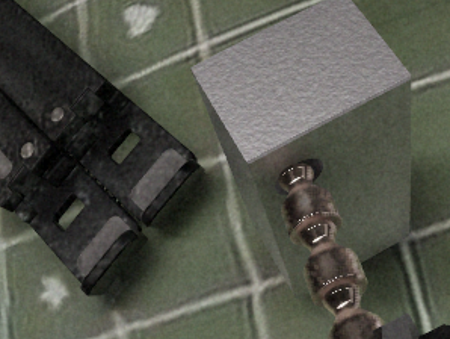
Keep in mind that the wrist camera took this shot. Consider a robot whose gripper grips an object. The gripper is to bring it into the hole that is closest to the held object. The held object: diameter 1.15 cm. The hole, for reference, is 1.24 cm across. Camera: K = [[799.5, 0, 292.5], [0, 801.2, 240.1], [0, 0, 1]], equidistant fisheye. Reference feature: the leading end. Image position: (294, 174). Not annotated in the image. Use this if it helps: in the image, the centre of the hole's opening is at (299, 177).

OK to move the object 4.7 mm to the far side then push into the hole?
Not yet. Swing the object's back end 8.8° right and 9.8° to the far side, pivoting on its leading end. Then make that move, and slide it straight in.
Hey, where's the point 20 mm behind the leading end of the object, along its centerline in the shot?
(323, 246)
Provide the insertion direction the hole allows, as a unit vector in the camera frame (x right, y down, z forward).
[-0.47, -0.78, 0.41]
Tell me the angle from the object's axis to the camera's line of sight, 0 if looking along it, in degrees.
52.7
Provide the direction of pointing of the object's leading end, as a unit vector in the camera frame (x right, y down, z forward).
[-0.29, -0.79, 0.54]
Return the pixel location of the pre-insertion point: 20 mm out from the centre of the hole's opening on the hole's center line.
(343, 246)
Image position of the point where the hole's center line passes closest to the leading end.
(302, 181)
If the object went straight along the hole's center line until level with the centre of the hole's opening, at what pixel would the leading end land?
(292, 169)
